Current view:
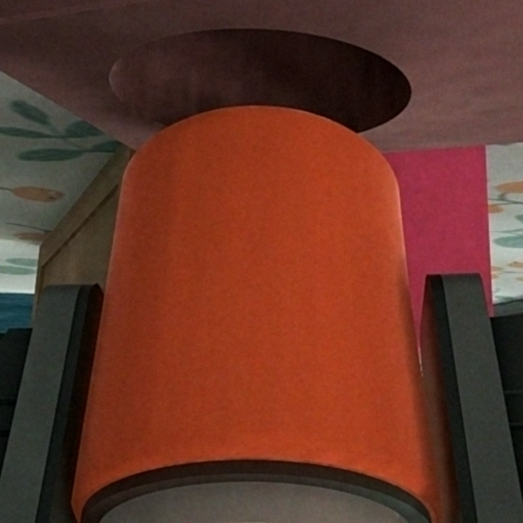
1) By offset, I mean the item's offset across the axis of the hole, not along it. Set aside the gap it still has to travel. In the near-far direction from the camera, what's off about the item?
It's too far from the camera.
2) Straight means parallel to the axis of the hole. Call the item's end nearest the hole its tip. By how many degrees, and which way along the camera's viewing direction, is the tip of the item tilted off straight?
23° away from the camera
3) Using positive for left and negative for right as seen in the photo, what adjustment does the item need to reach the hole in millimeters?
+0.7 mm
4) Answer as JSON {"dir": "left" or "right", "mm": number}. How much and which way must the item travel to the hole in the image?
{"dir": "left", "mm": 0.7}
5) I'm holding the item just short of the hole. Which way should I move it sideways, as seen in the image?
Left.
